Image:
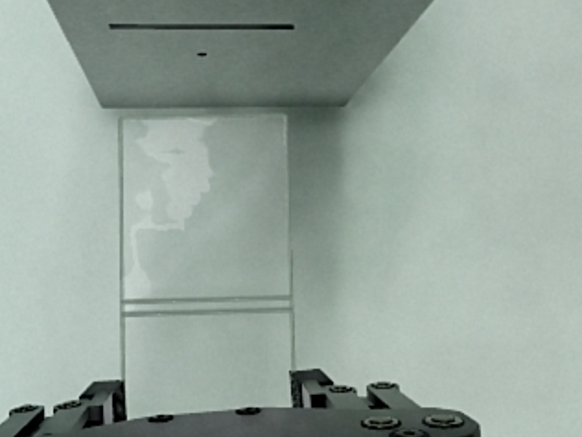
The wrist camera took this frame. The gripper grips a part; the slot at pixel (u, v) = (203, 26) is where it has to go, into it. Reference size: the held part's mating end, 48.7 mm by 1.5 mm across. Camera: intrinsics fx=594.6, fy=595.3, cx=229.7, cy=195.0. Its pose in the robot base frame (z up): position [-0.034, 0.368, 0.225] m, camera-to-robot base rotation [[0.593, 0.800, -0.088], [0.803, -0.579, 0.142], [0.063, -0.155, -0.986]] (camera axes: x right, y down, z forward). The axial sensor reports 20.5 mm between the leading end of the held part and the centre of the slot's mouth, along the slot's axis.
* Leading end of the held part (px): x=203, y=115
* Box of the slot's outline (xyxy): [108, 24, 296, 29]
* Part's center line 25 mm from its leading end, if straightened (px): x=205, y=200
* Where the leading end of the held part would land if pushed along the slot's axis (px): x=202, y=47

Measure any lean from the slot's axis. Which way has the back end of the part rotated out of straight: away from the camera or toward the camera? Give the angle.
Away from the camera, 5°

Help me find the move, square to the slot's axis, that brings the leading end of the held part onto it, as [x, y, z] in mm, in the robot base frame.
[0.0, 0.0, 14.0]

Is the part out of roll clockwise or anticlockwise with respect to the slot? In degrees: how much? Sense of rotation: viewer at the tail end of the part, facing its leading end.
1° anticlockwise

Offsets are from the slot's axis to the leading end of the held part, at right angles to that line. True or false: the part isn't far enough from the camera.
False

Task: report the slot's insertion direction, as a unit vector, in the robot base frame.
[-0.82, 0.57, 0.00]

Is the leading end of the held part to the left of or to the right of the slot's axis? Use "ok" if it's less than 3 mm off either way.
ok

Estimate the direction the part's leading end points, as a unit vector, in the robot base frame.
[-0.82, 0.57, 0.08]
